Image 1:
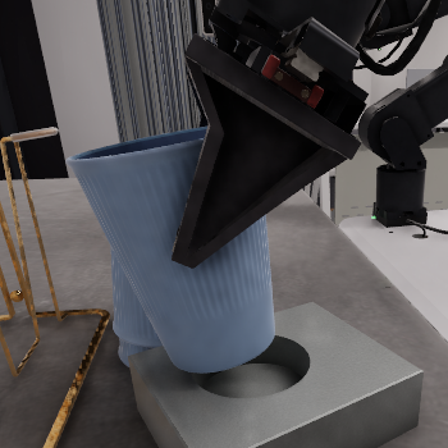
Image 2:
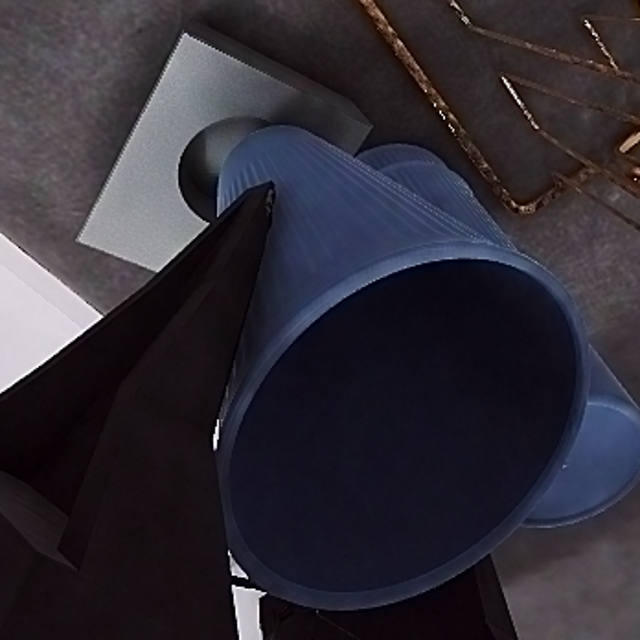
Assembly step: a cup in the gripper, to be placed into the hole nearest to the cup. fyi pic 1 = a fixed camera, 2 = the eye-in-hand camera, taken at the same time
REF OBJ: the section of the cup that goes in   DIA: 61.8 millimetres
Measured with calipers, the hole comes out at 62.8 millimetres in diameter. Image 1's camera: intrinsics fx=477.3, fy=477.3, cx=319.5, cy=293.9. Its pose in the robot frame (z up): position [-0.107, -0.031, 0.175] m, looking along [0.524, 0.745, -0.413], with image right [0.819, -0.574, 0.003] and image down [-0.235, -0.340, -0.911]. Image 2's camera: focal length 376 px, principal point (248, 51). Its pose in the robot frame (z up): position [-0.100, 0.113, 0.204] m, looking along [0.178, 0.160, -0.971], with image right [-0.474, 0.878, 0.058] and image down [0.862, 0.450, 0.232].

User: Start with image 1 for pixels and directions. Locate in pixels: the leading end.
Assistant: (224, 343)

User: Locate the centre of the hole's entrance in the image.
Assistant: (251, 362)

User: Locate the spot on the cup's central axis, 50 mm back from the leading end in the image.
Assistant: (199, 257)

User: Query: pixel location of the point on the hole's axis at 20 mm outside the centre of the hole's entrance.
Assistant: (249, 329)

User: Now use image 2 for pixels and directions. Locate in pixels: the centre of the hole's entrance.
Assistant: (241, 175)

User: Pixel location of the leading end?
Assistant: (276, 181)

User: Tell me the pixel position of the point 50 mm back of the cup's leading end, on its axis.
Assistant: (316, 250)

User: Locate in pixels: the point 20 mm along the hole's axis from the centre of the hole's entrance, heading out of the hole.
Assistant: (243, 200)

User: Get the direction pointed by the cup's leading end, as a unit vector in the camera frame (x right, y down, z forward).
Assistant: [-0.20, -0.15, 0.97]

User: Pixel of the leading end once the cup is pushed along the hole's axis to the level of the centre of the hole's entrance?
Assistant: (274, 172)

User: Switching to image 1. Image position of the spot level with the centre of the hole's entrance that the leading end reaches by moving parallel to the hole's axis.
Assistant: (225, 356)

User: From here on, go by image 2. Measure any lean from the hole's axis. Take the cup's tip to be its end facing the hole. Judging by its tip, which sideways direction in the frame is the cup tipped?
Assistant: Left

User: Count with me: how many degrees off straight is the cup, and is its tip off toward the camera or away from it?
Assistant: 4 degrees, away from the camera.
